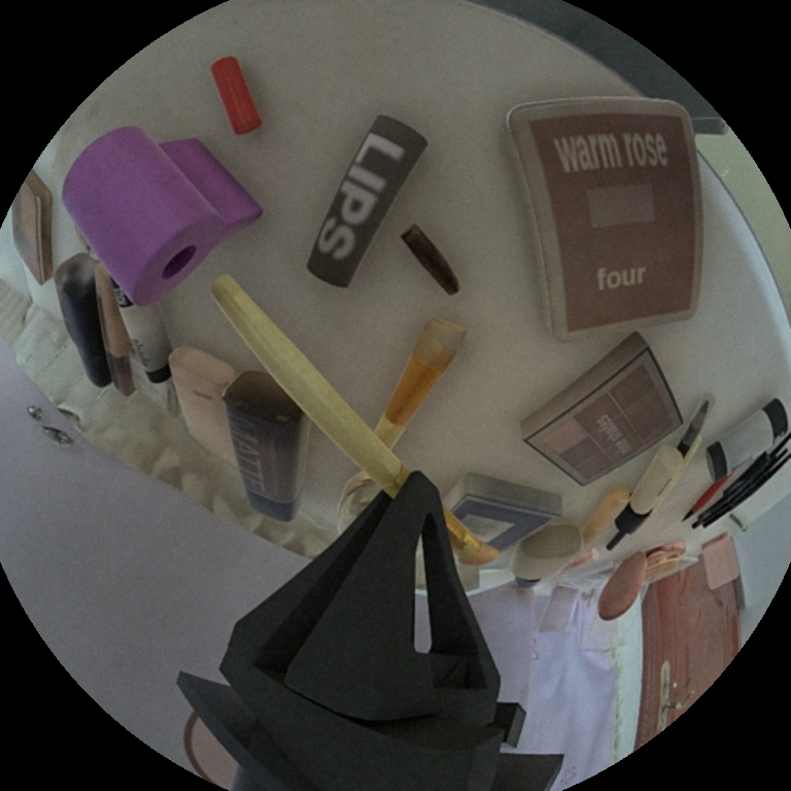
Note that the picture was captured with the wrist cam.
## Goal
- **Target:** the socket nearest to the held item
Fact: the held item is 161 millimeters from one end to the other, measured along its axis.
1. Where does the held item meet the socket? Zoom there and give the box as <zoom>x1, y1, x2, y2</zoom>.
<zoom>100, 190, 270, 360</zoom>
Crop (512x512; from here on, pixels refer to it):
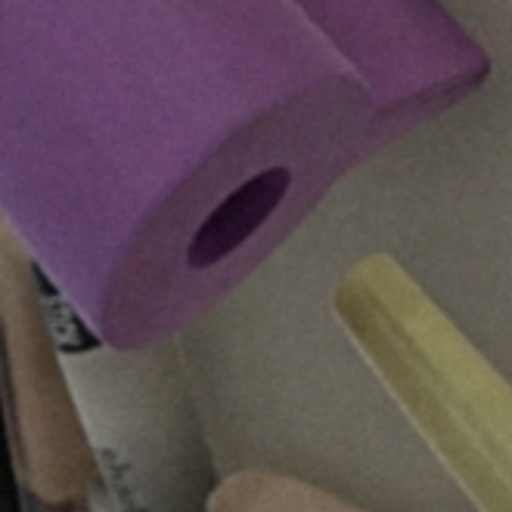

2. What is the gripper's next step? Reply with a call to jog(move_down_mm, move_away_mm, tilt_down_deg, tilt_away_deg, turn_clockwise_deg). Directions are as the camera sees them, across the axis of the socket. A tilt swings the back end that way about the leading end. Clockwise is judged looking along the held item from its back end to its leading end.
jog(4.3, -3.8, -3, 3, 0)

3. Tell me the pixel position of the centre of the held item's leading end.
[354, 275]

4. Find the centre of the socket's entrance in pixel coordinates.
[238, 218]

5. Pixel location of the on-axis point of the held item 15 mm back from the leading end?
[453, 393]

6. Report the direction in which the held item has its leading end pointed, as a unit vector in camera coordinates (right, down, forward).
[-0.58, -0.71, -0.40]

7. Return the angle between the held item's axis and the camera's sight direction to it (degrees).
74

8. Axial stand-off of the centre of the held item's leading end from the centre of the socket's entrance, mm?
11.2 mm

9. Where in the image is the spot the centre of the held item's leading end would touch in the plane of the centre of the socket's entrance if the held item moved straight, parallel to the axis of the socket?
[282, 194]
